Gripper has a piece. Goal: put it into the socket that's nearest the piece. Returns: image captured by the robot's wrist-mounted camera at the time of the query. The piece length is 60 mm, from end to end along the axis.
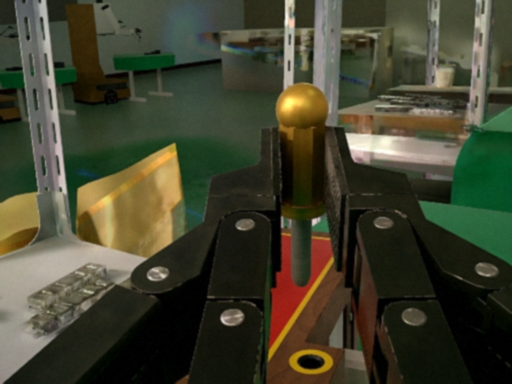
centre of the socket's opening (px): x=310, y=361
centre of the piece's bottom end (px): x=300, y=283
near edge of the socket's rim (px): x=311, y=368
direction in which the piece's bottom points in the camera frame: [0.02, 0.92, 0.38]
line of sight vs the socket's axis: 57 degrees
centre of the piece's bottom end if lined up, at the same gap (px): x=310, y=292
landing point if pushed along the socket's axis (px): x=301, y=350
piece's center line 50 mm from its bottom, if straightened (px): x=298, y=116
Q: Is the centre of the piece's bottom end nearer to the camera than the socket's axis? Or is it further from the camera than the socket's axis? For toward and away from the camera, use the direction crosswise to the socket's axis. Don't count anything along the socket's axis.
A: further
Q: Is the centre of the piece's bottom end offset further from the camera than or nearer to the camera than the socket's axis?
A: further
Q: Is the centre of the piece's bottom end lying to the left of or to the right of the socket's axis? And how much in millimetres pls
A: left, 2.7 mm
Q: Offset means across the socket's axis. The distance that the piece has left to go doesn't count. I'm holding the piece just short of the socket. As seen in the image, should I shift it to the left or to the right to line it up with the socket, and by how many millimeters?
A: To the right, 2.7 mm
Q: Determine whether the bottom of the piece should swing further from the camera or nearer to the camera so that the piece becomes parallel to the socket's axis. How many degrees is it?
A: nearer, 5 degrees
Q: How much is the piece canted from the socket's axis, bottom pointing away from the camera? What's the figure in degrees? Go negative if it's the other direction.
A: 5
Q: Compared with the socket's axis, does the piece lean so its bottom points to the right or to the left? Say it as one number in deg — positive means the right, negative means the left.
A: -1
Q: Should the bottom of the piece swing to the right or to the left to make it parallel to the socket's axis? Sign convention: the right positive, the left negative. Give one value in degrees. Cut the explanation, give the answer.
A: 1
